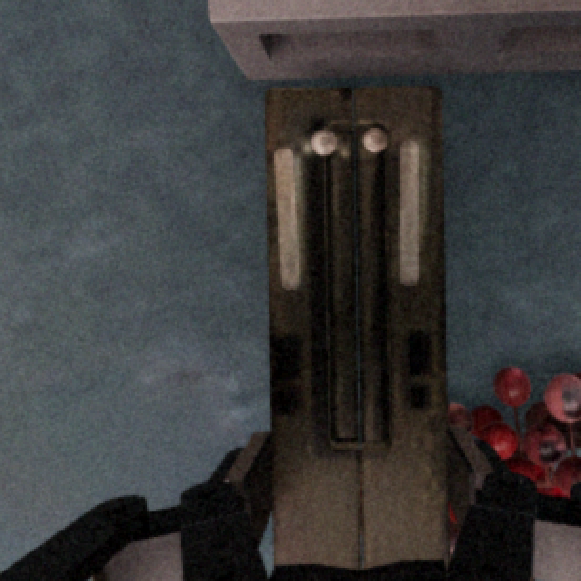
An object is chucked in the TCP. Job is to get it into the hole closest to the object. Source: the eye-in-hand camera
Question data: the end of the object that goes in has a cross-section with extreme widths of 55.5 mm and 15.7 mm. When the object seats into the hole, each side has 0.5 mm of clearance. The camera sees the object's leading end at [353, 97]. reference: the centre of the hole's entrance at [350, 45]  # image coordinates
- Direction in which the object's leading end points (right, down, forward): [-0.02, -1.00, -0.01]
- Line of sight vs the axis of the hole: 64 degrees
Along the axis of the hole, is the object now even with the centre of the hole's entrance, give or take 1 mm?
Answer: No
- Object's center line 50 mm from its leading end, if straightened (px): [357, 252]
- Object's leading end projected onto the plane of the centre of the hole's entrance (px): [352, 45]
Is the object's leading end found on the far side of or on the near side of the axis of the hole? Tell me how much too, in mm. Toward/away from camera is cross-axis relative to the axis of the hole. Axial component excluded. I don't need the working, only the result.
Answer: 0 mm
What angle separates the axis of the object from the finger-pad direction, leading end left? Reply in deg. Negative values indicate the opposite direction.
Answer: -1
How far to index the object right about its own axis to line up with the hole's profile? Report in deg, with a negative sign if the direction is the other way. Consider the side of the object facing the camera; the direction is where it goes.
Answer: -1
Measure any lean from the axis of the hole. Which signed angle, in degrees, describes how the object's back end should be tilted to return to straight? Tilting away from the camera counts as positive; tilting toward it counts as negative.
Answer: +5°
